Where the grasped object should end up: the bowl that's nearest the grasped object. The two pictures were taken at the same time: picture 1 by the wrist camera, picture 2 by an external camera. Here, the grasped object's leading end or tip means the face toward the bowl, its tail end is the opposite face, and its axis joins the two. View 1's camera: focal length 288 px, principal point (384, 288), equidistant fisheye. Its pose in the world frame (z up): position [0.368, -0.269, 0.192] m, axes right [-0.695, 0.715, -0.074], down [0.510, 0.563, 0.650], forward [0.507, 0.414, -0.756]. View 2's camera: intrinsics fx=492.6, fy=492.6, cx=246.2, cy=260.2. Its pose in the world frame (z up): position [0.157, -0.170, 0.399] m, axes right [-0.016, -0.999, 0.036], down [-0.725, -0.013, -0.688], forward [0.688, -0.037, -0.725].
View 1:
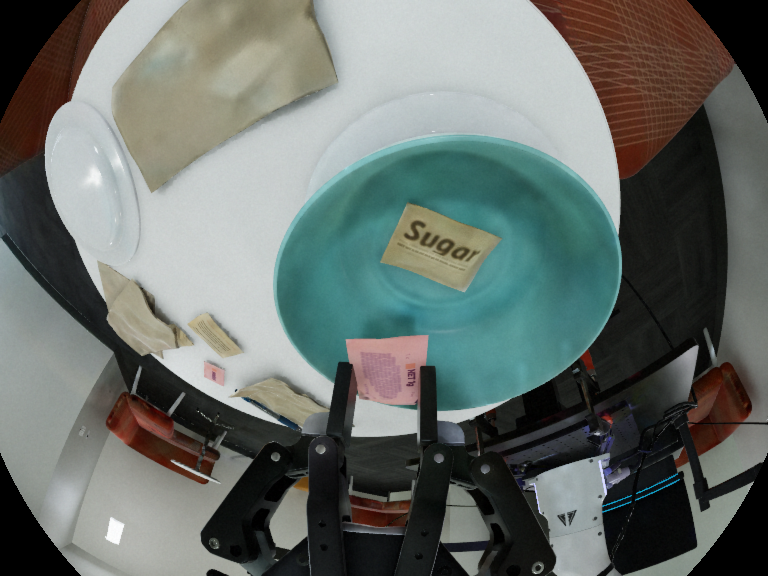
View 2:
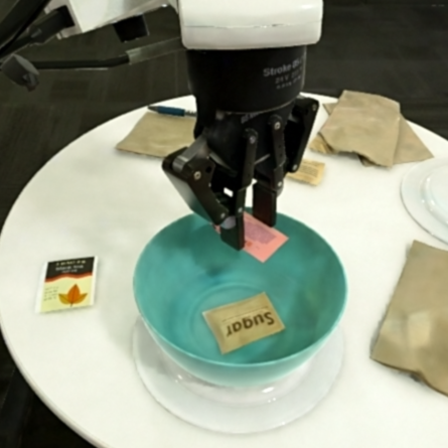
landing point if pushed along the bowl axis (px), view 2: (248, 245)
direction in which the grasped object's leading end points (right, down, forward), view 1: [0.07, -0.66, 0.75]
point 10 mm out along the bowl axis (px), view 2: (241, 265)
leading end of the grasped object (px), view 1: (392, 369)
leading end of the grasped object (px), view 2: (249, 236)
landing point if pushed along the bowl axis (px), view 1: (393, 353)
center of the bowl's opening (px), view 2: (241, 274)
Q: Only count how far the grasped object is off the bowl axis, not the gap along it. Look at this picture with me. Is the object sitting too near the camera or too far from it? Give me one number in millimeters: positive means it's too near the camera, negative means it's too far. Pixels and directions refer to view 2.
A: -33 mm
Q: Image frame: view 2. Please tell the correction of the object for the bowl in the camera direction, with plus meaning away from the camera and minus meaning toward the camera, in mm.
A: -33 mm
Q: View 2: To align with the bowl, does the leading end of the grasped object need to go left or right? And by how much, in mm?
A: left, 5 mm
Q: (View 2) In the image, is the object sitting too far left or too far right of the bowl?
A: Right
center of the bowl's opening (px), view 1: (455, 331)
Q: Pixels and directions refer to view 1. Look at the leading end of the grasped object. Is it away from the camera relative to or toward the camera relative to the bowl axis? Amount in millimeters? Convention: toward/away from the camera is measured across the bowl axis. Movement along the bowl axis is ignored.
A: away, 16 mm
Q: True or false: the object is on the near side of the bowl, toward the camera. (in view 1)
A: False
